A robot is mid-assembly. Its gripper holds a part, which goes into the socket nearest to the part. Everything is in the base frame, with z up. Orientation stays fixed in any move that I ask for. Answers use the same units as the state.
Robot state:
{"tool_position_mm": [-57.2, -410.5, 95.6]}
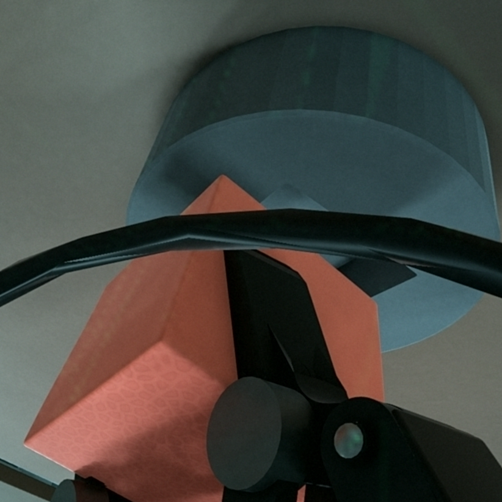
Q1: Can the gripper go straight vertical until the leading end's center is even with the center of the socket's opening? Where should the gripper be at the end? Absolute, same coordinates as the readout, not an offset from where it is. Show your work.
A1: Now at [-57.2, -410.5, 95.6]
Move by [0.0, 0.0, -32.3]
x: -57.2 + 0.0 = -57.2
y: -410.5 + 0.0 = -410.5
z: 95.6 - 32.3 = 63.3
=> [-57.2, -410.5, 63.3]
